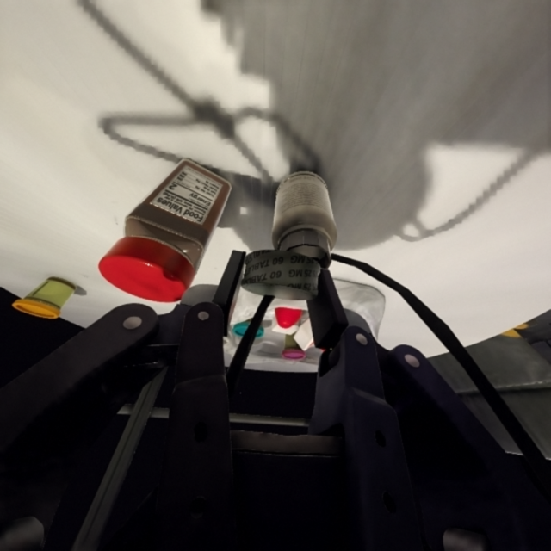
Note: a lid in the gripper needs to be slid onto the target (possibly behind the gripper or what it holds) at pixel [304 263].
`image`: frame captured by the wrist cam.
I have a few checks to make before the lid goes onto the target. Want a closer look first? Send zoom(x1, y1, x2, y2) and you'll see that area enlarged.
zoom(160, 130, 350, 320)
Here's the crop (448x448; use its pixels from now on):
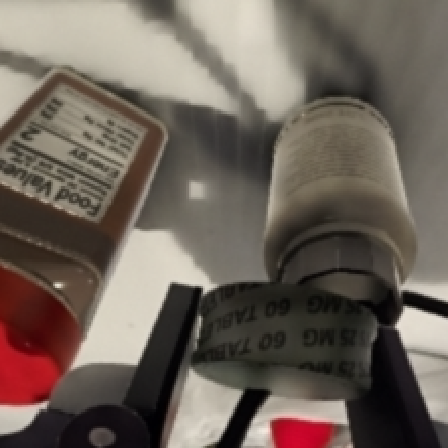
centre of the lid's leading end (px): (287, 319)
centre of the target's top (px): (340, 313)
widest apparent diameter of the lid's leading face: 178 px
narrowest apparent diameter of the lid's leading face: 60 px
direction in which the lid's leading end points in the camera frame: [0.14, -0.95, 0.27]
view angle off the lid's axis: 71°
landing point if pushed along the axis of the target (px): (290, 271)
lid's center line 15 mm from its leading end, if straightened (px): (284, 374)
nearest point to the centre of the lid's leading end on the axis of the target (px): (342, 360)
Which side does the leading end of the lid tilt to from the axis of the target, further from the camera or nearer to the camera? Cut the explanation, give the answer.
nearer
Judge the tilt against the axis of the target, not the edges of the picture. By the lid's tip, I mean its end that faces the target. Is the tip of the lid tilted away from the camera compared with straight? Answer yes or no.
no
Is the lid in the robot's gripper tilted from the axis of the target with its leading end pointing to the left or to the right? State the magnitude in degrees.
right, 7°
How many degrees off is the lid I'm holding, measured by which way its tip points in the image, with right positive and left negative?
7°
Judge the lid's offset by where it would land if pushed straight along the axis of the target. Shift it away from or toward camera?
Away
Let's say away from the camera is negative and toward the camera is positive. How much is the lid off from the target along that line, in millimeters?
+15.8 mm
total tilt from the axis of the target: 22°
